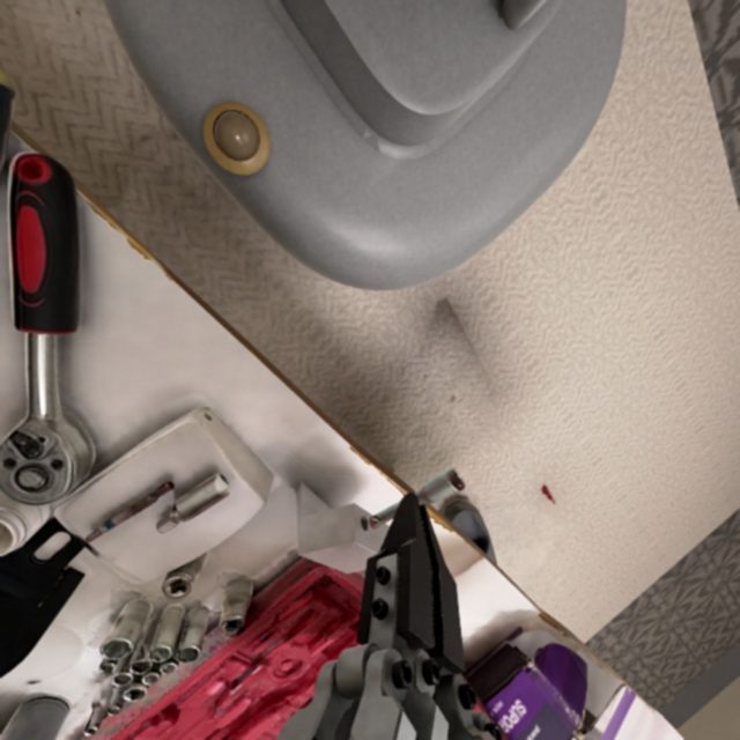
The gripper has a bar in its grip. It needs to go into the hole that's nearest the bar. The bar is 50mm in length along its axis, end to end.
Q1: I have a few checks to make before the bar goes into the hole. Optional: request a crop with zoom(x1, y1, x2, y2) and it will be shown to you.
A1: zoom(300, 490, 420, 610)
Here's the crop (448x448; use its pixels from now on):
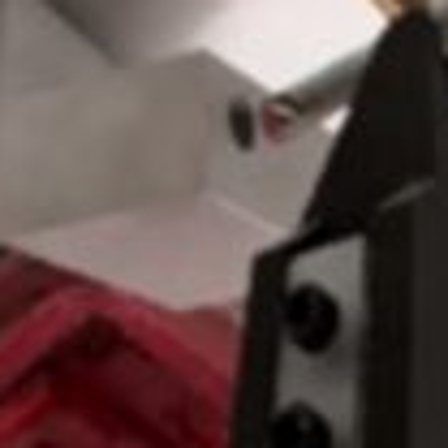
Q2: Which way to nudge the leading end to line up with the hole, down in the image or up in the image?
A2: Up
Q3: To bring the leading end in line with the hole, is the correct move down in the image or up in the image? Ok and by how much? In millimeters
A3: Up, 1.0 mm
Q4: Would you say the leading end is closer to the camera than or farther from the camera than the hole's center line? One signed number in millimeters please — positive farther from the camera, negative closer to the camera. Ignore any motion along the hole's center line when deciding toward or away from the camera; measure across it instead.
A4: -3.5
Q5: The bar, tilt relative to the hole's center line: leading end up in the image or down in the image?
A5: Down
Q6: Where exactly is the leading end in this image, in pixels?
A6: (268, 124)
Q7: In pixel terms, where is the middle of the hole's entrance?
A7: (242, 121)
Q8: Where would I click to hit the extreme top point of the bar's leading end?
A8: (259, 102)
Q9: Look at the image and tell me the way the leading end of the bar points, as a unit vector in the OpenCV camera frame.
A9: [-0.79, 0.54, 0.28]
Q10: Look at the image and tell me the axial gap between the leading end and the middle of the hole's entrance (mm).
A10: 5.5 mm
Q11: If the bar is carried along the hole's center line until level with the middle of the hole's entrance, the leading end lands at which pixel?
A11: (231, 133)
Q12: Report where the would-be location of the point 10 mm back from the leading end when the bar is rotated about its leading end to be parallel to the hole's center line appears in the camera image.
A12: (336, 107)
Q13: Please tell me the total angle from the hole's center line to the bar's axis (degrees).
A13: 11 deg
